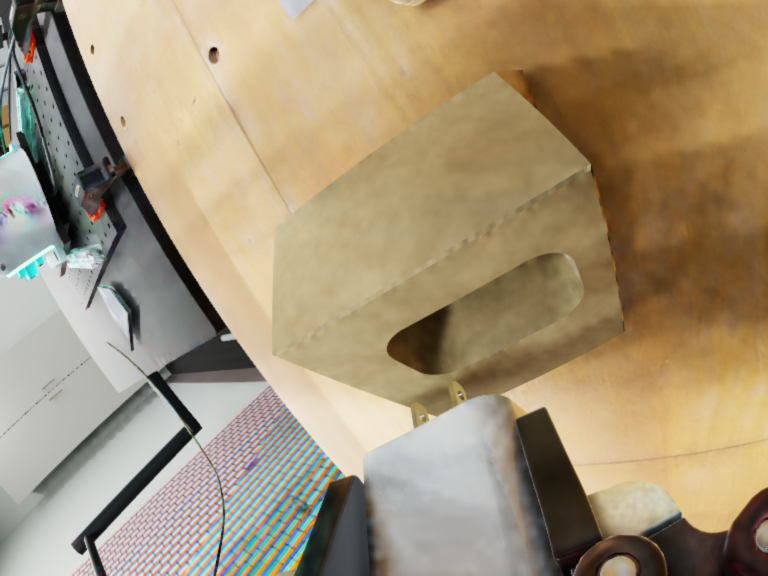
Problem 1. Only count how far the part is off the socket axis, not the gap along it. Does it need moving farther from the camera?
No.

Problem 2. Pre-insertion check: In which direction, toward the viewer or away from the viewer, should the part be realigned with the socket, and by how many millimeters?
Toward the viewer, 26.5 mm

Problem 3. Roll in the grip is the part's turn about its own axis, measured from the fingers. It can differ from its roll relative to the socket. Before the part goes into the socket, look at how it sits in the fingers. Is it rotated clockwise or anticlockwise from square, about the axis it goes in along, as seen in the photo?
It's rotated anticlockwise from square.

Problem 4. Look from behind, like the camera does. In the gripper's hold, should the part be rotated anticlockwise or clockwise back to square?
It should be rotated clockwise by 12.5 degrees.

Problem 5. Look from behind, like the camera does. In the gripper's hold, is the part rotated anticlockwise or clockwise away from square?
It's rotated anticlockwise by 12.5 degrees.

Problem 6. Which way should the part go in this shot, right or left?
It should go right.

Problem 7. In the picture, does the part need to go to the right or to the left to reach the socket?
It needs to go to the right.

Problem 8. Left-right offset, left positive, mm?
17.4 mm

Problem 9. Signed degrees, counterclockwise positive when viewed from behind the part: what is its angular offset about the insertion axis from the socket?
+3.9

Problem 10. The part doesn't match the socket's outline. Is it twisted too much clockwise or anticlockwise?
anticlockwise

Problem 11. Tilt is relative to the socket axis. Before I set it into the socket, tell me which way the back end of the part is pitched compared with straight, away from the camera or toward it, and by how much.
Toward the camera by 14.8°

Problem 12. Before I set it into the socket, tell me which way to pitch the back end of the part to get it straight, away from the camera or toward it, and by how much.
Away from the camera by 14.8°
